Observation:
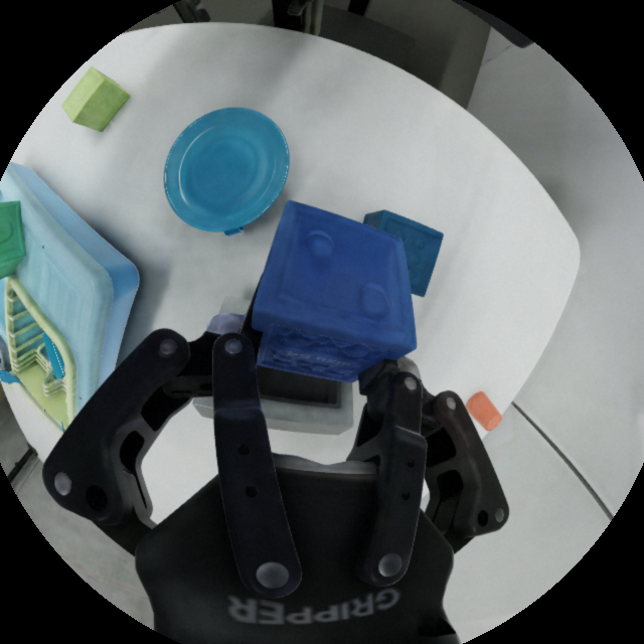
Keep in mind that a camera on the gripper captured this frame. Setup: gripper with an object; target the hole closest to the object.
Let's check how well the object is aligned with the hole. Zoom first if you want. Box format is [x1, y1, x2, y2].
[160, 190, 460, 490]
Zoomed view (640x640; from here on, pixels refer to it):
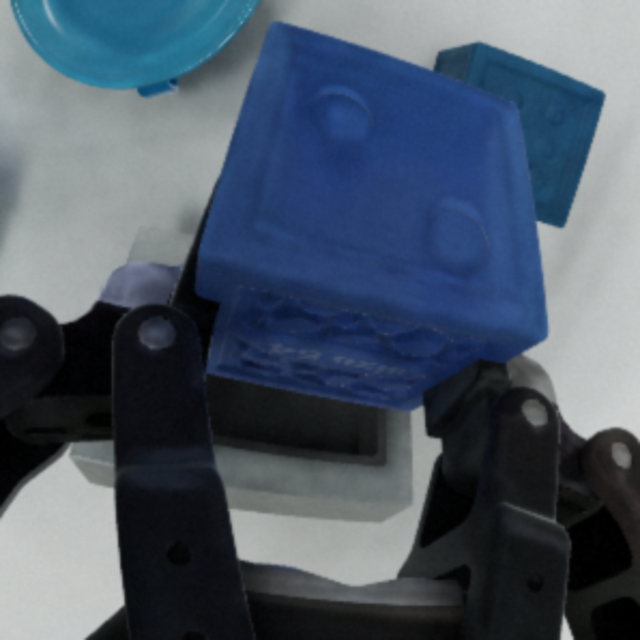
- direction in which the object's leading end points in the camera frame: [-0.31, 0.43, 0.85]
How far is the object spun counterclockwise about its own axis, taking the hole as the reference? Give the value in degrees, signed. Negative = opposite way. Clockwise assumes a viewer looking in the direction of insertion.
-1
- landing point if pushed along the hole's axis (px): (289,364)
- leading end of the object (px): (316,290)
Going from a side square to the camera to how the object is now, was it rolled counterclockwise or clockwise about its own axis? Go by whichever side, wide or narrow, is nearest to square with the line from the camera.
counterclockwise
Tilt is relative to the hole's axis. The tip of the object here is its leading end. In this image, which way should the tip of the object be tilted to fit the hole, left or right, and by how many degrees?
Right, 6 degrees
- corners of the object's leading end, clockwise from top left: (232,179), (417,227), (411,413), (186,373)
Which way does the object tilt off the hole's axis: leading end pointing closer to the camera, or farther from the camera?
farther
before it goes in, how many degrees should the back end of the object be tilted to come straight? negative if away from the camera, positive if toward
-8°
